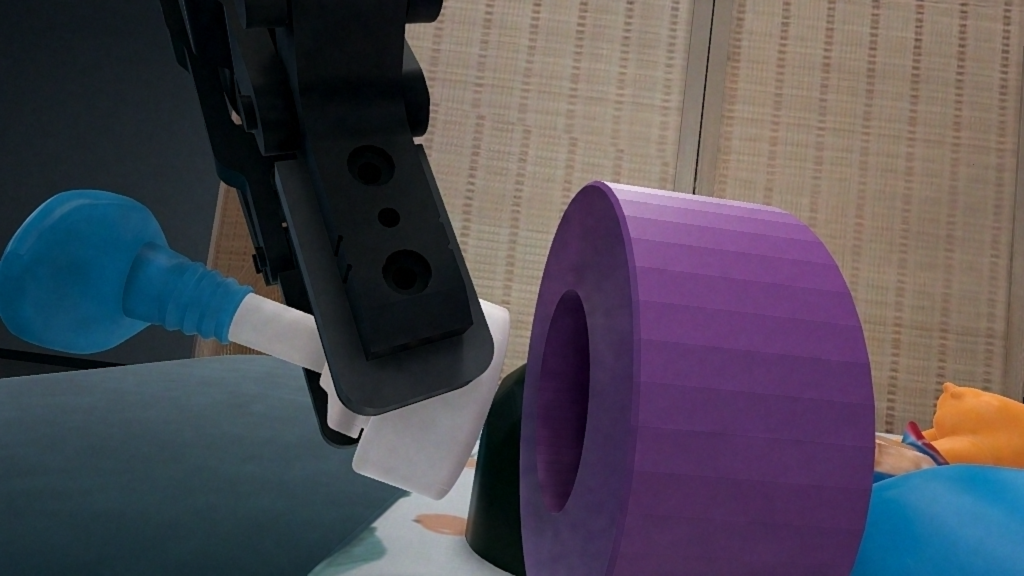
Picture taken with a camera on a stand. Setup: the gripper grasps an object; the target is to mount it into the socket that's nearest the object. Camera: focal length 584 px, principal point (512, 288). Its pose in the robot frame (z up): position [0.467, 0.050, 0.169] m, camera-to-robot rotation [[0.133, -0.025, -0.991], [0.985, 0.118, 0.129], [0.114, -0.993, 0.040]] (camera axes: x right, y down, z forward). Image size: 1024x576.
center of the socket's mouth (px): (558, 396)
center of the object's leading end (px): (472, 401)
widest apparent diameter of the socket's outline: 225 px
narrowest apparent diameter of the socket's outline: 51 px
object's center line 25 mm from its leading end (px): (336, 352)
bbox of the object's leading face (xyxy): [435, 309, 512, 501]
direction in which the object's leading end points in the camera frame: [0.91, 0.37, 0.17]
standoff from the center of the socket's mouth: 14 mm
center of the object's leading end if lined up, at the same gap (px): (476, 389)
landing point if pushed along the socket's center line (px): (549, 408)

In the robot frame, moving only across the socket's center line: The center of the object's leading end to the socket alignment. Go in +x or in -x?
+x

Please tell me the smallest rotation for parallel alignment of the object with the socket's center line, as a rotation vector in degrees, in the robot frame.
[15, 0, -3]

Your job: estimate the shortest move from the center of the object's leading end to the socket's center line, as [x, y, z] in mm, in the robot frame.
[6.1, 0.0, 3.0]

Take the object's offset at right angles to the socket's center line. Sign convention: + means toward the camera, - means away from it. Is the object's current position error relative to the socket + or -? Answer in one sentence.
The error is -.

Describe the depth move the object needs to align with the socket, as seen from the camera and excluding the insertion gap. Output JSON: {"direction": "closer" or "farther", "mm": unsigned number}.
{"direction": "closer", "mm": 6}

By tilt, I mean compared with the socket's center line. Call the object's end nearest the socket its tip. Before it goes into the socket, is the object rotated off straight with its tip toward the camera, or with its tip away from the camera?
It's rotated with its tip away from the camera.

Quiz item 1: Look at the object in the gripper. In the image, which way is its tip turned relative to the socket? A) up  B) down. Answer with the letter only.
B

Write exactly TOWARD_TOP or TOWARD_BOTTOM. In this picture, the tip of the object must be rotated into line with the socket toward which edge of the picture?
TOWARD_TOP

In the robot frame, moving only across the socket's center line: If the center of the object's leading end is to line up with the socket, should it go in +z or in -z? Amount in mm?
3 mm +z

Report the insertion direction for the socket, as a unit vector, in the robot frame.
[0.00, 1.00, 0.00]
